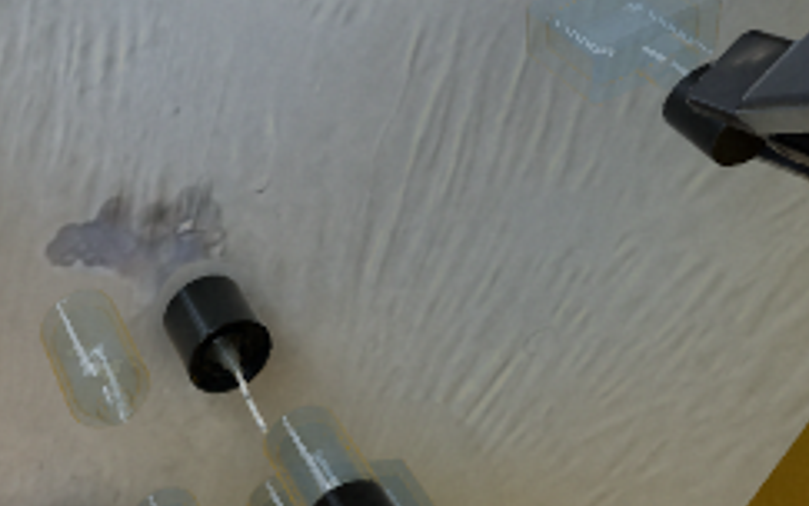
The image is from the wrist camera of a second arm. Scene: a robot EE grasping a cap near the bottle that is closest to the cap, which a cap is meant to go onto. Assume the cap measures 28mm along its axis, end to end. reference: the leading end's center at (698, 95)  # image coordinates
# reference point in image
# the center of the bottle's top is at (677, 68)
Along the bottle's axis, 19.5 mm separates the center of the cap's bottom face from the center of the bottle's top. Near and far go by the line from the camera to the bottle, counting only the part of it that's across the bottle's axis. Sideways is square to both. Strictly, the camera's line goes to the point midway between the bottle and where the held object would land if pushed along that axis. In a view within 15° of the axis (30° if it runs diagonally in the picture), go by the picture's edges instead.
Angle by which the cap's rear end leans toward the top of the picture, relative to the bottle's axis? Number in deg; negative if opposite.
-1
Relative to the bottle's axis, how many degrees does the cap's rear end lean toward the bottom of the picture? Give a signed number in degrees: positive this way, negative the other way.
1
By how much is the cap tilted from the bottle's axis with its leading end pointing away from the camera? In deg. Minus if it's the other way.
-2
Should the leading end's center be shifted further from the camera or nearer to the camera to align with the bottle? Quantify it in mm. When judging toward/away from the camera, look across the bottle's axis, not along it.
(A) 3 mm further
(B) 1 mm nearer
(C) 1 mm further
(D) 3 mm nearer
A
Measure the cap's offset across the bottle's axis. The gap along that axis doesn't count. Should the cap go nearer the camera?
No
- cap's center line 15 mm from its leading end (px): (726, 115)
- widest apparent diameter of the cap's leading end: 87 px
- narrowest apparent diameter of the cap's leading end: 46 px
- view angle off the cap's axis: 43 degrees
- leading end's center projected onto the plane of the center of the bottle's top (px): (664, 71)
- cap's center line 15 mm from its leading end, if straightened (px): (726, 114)
